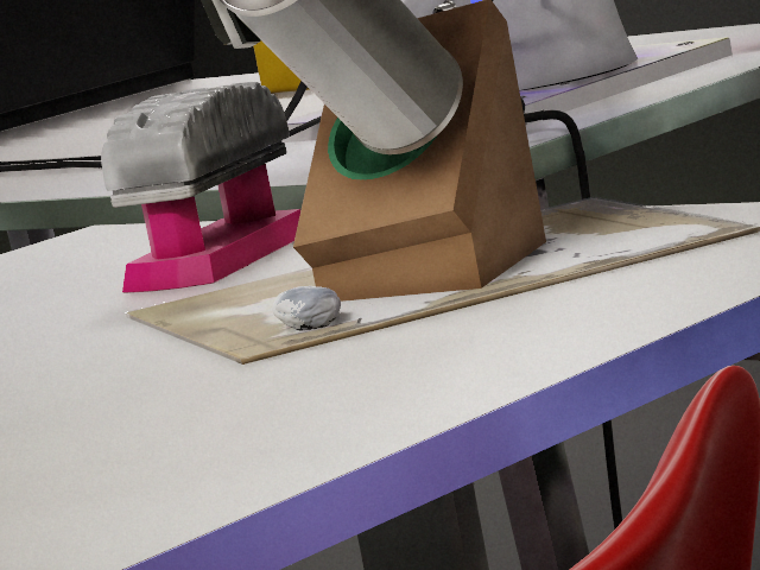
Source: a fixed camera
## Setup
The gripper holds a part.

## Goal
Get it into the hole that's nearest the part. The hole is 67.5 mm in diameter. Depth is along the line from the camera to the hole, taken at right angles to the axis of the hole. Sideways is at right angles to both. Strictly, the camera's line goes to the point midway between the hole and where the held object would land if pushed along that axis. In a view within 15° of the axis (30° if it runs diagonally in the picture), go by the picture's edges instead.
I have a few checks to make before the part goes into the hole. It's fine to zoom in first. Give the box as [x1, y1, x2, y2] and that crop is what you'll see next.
[240, 0, 560, 320]
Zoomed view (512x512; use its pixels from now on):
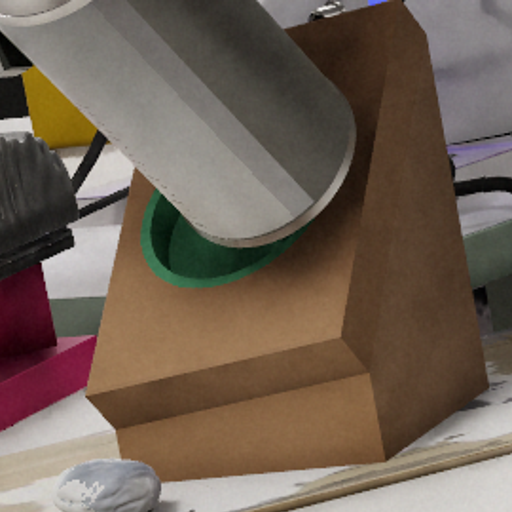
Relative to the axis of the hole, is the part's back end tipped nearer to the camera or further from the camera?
Nearer
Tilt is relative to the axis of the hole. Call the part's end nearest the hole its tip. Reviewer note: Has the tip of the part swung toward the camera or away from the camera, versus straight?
The tip has swung 10° away from the camera.
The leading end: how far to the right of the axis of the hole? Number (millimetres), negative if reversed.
15.3
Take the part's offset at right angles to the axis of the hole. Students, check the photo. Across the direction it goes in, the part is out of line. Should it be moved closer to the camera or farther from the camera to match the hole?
Farther
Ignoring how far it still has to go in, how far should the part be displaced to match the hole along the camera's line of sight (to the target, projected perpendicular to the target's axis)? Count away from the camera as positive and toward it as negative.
+14.5 mm
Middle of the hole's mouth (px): (237, 197)
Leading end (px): (265, 158)
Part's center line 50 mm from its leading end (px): (194, 82)
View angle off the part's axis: 42°
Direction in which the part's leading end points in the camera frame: [0.47, 0.43, 0.77]
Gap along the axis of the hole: 16.7 mm
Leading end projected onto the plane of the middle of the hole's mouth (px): (290, 189)
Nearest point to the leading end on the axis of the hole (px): (212, 166)
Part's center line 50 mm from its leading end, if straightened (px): (189, 63)
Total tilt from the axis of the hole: 10°
